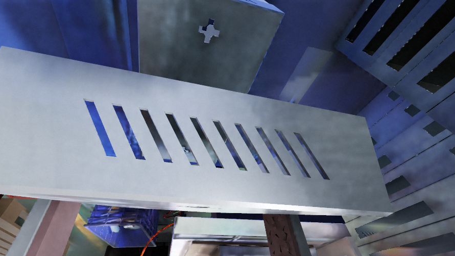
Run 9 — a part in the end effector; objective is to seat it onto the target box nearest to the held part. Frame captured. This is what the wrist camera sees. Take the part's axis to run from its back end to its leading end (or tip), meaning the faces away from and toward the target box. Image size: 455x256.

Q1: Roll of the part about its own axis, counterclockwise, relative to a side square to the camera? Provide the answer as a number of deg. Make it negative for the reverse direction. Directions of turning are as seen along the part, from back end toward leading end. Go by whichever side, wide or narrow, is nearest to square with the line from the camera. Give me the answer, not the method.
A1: -6

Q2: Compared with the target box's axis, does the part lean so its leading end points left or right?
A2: right

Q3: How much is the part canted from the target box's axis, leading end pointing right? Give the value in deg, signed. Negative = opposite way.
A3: 2

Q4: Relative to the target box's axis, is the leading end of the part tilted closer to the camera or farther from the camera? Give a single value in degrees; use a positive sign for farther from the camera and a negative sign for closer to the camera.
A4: -23

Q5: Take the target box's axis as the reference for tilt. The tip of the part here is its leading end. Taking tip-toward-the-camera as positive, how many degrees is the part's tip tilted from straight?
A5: 23 degrees
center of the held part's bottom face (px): (180, 164)
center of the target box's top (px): (191, 107)
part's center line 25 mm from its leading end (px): (176, 204)
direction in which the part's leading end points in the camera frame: [0.05, -0.94, 0.34]
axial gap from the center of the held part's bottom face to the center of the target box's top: 66 mm
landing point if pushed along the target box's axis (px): (184, 106)
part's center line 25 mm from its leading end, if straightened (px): (177, 199)
